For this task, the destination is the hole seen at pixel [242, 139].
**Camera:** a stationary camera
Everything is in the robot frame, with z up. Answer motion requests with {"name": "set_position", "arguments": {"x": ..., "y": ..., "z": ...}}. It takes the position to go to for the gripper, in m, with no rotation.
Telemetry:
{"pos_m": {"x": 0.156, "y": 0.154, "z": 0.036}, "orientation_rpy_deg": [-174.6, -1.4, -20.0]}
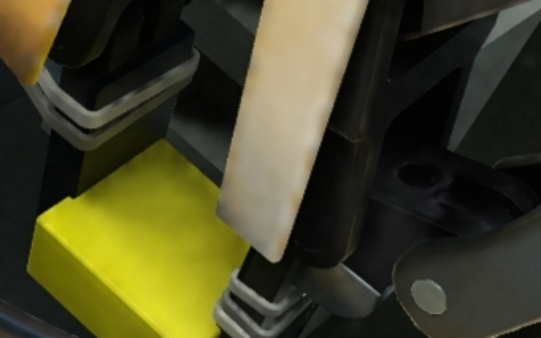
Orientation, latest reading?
[-174.6, -1.4, -20.0]
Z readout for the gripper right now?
0.036
